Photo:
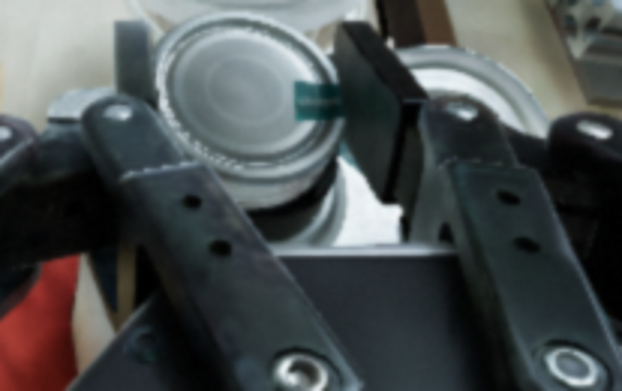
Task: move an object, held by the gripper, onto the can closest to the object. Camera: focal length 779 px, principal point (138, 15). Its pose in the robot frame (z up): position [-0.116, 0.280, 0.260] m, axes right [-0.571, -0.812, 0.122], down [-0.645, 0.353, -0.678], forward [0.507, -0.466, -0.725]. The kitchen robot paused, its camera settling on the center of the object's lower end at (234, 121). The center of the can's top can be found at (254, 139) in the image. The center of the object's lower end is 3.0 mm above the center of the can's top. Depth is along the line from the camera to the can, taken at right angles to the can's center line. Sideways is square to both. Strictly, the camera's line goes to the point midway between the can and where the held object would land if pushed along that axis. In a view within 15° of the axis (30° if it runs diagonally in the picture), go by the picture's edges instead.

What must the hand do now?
Swing the object's top 4° farther from the camera, pivoting on its bottom. Move the object 6 mm right. Then guide it straight on.
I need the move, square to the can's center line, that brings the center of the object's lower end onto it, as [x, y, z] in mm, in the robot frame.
[-4.8, -2.8, 0.0]
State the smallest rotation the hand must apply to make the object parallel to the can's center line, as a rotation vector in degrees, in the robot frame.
[3, 2, 0]
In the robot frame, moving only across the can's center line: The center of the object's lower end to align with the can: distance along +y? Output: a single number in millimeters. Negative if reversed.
-3
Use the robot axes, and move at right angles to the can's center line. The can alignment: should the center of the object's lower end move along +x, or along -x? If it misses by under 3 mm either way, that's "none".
-x
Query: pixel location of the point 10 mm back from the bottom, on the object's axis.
(243, 96)
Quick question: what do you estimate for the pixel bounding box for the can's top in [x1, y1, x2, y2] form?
[168, 72, 339, 217]
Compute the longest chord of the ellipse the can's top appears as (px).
176 px
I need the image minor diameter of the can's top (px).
138 px
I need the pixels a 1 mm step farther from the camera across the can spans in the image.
3.6
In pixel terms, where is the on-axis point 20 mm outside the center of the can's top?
(277, 84)
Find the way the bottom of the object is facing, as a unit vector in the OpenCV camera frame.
[-0.10, 0.63, 0.77]
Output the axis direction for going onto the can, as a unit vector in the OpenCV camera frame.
[-0.12, 0.68, 0.73]
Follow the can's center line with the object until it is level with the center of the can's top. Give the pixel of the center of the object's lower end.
(231, 129)
